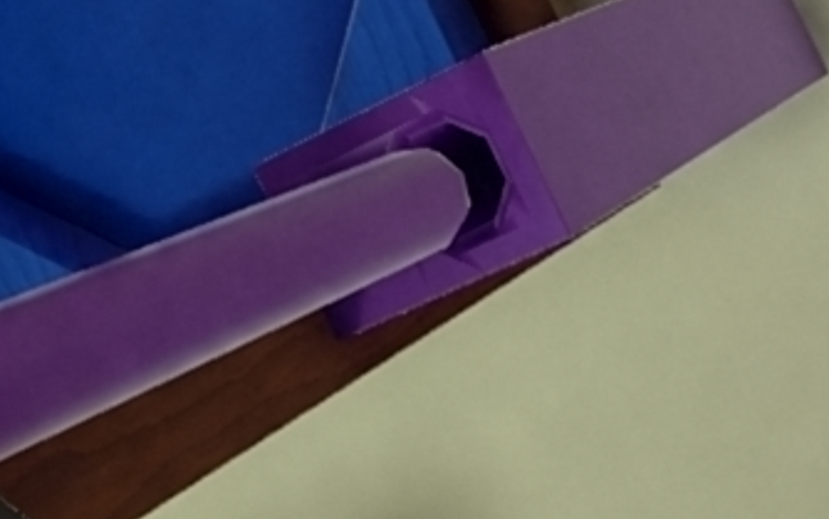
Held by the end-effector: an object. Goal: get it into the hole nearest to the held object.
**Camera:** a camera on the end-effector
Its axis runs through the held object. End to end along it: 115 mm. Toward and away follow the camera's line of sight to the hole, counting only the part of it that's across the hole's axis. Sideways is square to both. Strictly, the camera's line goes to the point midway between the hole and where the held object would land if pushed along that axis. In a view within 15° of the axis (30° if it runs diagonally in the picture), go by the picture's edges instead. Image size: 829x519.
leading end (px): [436, 192]
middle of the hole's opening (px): [445, 183]
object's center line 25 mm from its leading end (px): [289, 255]
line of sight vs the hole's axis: 29 deg
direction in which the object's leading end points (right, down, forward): [0.50, -0.11, 0.86]
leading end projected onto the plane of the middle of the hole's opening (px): [499, 160]
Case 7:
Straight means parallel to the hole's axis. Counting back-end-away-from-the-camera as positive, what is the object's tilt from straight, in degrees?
2 degrees
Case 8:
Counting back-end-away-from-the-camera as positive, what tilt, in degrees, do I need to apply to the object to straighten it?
-2 degrees
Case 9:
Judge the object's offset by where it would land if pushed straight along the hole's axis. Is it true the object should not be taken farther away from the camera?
No
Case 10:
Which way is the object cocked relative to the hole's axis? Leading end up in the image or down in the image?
down
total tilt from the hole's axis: 3 deg
